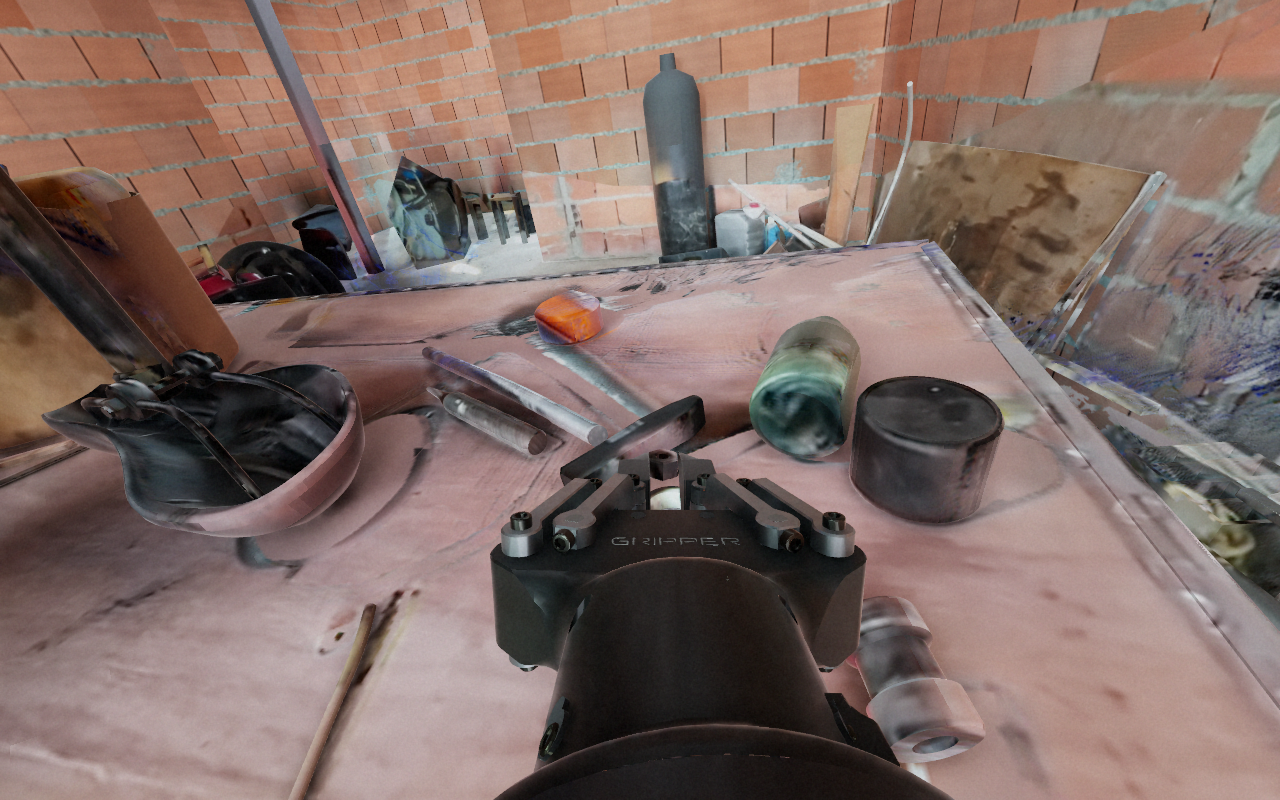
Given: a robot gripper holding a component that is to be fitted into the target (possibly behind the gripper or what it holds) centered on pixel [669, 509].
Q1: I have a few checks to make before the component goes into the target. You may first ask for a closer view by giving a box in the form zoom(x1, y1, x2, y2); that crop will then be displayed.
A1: zoom(580, 410, 740, 570)
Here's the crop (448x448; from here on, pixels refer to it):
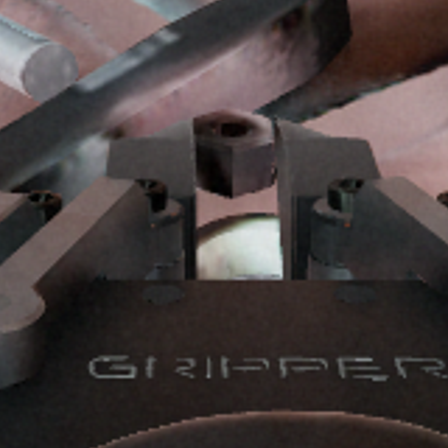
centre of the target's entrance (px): (249, 278)
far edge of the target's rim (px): (242, 231)
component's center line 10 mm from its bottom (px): (231, 126)
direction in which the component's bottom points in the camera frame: [0.01, 0.93, 0.36]
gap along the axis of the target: 29 mm
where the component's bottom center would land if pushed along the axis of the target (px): (248, 296)
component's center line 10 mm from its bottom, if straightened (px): (224, 133)

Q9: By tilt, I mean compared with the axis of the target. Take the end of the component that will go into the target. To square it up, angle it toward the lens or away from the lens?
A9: Away from the lens

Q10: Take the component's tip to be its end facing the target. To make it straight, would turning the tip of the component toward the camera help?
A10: No

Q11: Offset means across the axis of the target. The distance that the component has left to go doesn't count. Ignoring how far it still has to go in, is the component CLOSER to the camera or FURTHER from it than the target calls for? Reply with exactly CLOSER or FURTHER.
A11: CLOSER

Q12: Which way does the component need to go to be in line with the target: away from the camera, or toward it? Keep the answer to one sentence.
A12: It needs to go away from the camera.

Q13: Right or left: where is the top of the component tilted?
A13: right

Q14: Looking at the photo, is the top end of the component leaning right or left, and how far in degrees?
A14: Right, 8°
